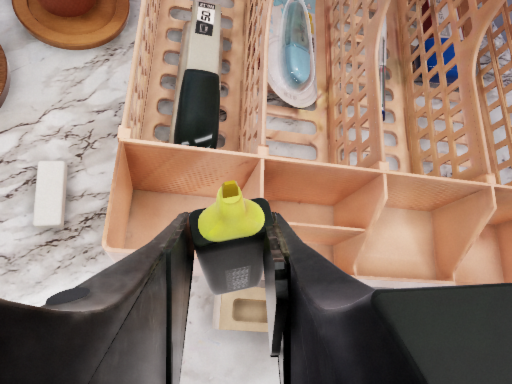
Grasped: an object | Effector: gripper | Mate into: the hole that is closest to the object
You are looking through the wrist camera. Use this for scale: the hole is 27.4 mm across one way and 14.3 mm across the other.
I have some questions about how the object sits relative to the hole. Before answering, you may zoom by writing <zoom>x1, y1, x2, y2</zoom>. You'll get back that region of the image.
<zoom>140, 80, 410, 350</zoom>
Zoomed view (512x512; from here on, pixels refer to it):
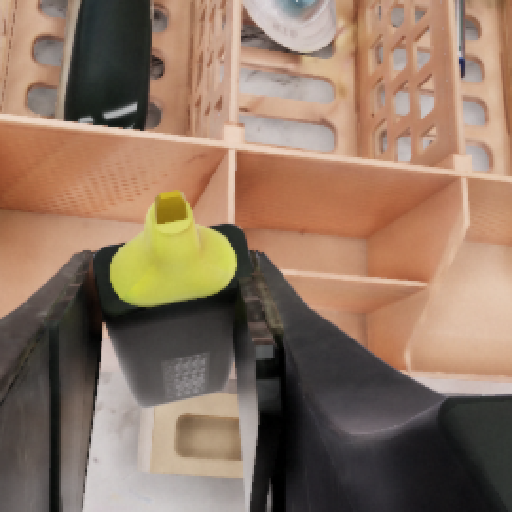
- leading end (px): (178, 379)
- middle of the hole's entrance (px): (214, 437)
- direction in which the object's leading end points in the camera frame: [-0.04, 0.47, 0.88]
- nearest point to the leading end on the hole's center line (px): (269, 431)
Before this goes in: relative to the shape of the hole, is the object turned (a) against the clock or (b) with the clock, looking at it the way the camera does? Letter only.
a
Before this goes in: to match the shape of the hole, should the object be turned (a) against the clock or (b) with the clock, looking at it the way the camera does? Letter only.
b
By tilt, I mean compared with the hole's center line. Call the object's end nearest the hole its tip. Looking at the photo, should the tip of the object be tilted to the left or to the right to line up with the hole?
To the left.
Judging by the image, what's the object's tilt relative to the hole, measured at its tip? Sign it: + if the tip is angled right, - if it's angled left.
11°
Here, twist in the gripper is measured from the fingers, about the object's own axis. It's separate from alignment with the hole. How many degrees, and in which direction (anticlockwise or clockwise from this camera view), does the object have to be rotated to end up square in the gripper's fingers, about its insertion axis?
12°, clockwise
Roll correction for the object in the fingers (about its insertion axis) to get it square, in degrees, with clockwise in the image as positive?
12°
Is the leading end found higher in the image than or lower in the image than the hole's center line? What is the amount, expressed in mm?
higher, 13.1 mm
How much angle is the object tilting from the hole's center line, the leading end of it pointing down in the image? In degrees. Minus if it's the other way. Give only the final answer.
10
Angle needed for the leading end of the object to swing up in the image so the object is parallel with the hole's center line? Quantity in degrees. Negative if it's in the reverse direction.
10
